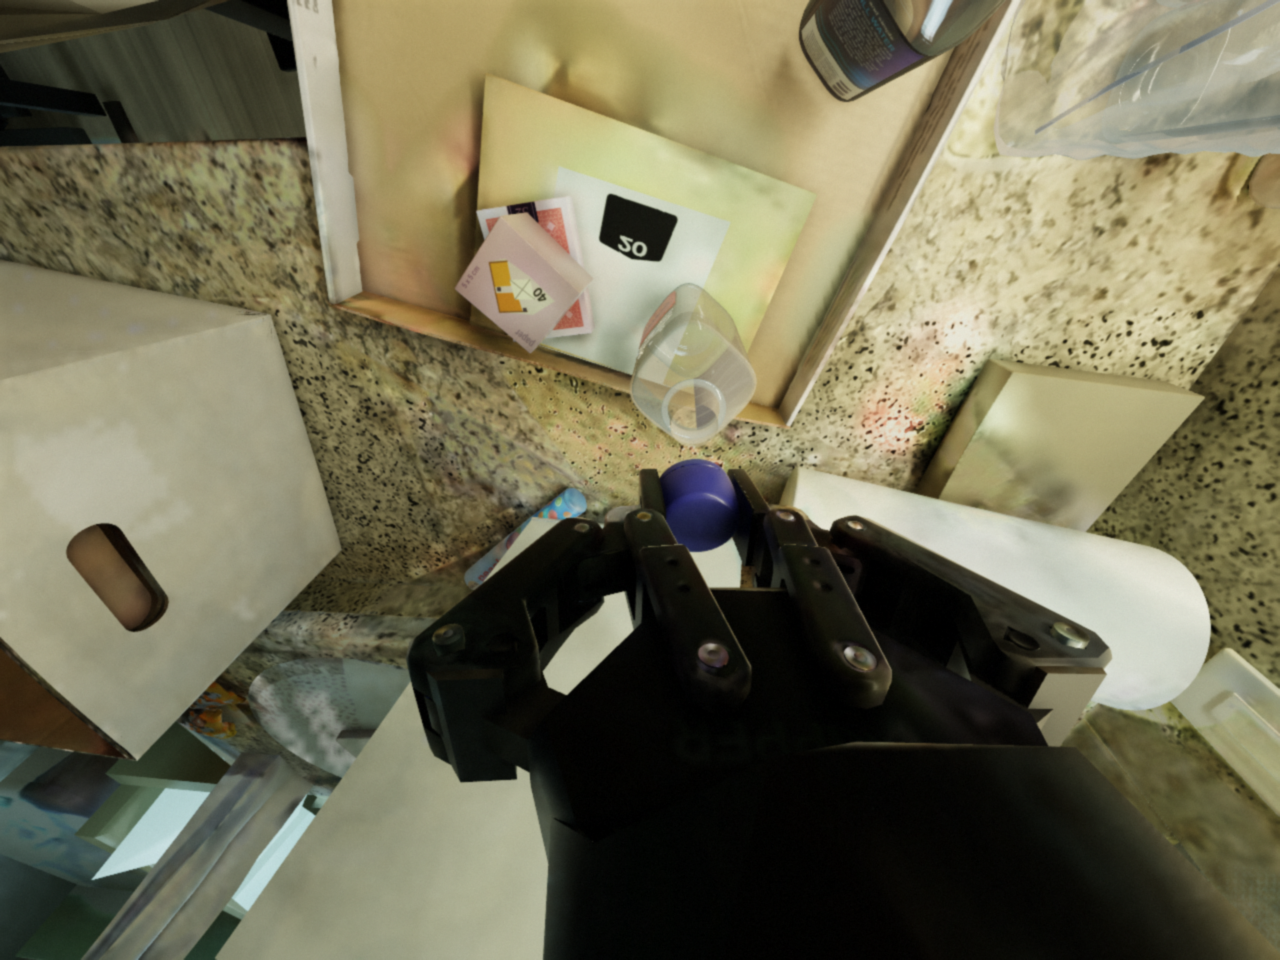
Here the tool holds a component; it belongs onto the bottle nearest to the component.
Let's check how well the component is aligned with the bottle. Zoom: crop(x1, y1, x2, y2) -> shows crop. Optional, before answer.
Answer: crop(600, 340, 790, 530)
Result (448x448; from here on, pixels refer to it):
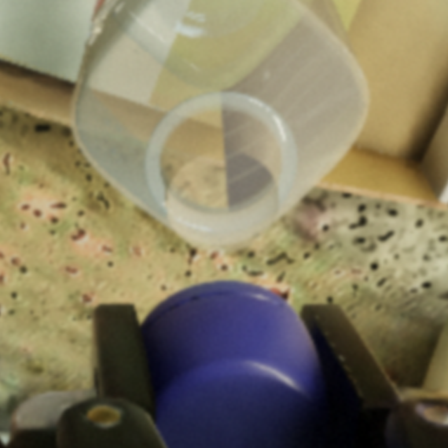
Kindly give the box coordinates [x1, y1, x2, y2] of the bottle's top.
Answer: [166, 151, 280, 252]
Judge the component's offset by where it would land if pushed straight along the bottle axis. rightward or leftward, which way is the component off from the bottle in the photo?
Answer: leftward
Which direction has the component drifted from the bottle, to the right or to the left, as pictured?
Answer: It has drifted to the left.
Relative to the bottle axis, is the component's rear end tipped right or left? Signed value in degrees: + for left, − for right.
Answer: -5
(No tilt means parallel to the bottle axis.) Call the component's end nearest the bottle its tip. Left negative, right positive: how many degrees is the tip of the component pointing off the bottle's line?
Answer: -5°
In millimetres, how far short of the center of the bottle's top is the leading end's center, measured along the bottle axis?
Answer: 47.5 mm
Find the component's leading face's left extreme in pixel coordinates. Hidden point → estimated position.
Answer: [130, 359]
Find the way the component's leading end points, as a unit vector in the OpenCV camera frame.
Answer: [-0.02, -0.60, 0.80]
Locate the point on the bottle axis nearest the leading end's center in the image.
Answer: [230, 334]
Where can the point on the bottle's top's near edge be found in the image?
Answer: [220, 150]
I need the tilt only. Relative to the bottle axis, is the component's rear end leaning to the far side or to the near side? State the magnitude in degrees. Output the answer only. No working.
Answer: far side, 4°
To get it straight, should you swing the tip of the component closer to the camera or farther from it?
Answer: farther
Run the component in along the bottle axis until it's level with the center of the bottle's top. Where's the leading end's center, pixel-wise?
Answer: [212, 217]
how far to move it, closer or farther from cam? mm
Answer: closer, 3.0 mm
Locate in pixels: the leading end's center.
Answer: [217, 349]
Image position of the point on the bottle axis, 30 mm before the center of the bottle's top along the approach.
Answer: [227, 279]
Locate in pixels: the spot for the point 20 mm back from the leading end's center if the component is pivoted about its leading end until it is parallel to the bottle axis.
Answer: [221, 426]
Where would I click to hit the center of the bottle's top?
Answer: [222, 203]
